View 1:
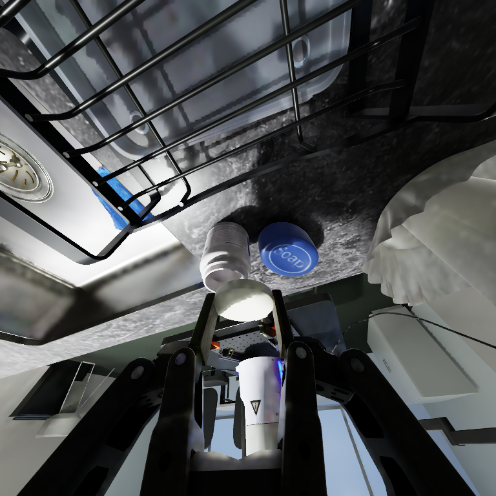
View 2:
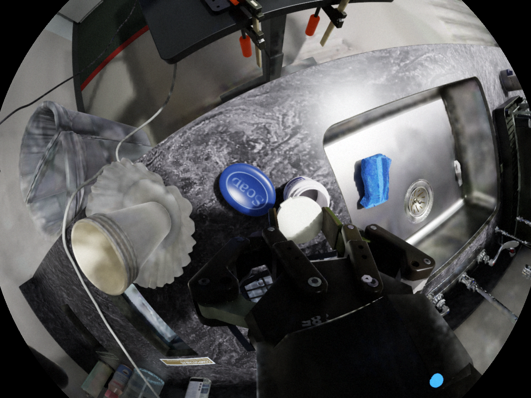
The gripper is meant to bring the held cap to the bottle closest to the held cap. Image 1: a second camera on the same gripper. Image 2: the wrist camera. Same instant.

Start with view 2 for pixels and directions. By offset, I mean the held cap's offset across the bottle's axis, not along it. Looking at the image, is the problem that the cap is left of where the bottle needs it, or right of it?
It's left of it.

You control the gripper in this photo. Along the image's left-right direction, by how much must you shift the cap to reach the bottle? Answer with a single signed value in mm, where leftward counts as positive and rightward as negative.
-16.3 mm

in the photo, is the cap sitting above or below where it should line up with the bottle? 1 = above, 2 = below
2

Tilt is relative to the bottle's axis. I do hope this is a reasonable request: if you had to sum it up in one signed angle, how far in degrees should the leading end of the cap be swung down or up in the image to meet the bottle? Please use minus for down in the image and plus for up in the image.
-2°

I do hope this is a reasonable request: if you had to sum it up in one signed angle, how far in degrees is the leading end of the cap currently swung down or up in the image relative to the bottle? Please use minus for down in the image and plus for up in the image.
+2°
